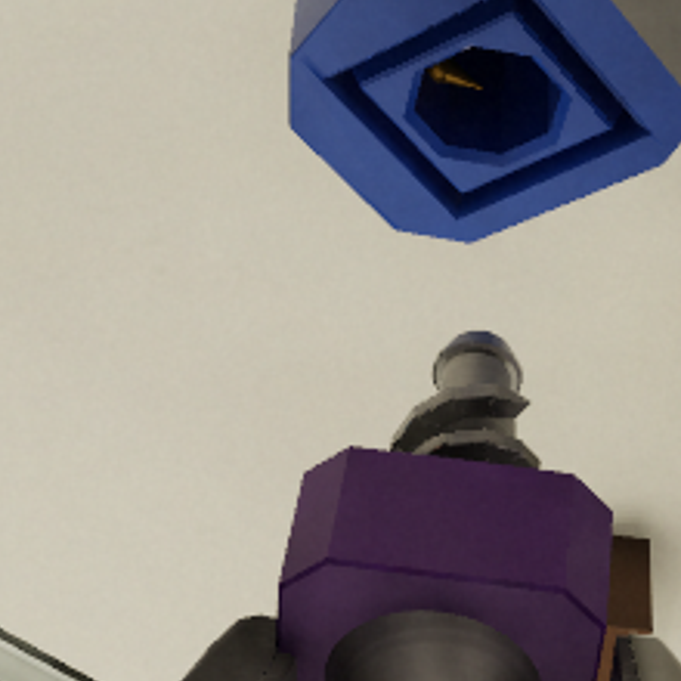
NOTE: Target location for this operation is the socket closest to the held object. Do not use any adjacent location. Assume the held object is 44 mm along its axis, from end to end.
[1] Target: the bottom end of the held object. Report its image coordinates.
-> (480, 353)
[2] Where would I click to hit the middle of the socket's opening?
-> (487, 107)
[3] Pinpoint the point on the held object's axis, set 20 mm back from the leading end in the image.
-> (454, 534)
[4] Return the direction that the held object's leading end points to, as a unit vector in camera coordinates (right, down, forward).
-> [0.08, -0.61, 0.79]
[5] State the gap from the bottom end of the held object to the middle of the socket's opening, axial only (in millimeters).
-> 24 mm
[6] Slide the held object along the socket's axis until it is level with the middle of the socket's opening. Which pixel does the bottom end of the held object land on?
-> (487, 133)
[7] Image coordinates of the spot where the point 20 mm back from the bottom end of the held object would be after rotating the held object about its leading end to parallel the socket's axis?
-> (473, 569)
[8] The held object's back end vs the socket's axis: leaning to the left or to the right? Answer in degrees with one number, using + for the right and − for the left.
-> -4
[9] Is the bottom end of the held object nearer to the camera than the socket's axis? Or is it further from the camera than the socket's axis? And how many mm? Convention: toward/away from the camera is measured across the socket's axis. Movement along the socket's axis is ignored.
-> Further, 3 mm
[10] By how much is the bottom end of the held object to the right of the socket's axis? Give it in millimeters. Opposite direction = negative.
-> 0
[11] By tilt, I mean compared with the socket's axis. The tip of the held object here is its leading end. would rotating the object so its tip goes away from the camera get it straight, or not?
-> no
